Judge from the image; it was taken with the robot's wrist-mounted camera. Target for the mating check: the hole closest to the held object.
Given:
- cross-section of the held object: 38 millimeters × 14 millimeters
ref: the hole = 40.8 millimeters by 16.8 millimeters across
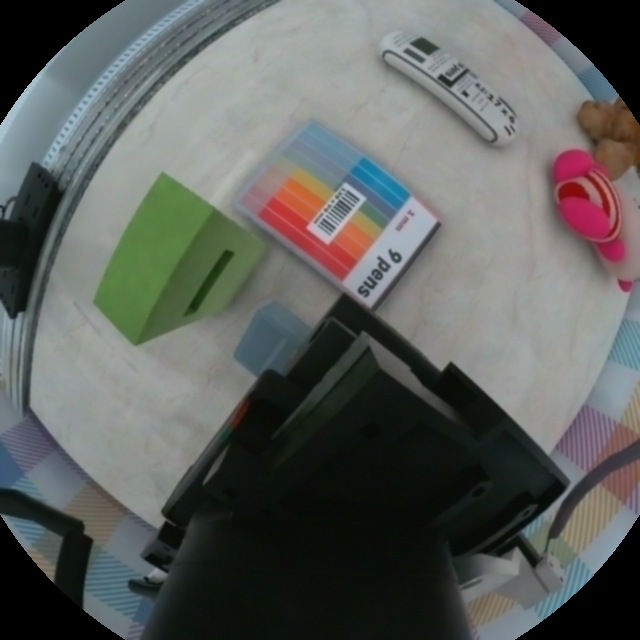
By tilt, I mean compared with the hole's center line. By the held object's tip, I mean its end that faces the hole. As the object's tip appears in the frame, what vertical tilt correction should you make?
Tip tilted down
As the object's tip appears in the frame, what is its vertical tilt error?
Tip tilted up
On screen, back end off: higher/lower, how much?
Lower, 2°
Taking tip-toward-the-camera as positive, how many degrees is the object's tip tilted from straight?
-6 degrees
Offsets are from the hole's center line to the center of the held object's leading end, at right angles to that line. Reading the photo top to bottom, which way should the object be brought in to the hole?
Toward the top
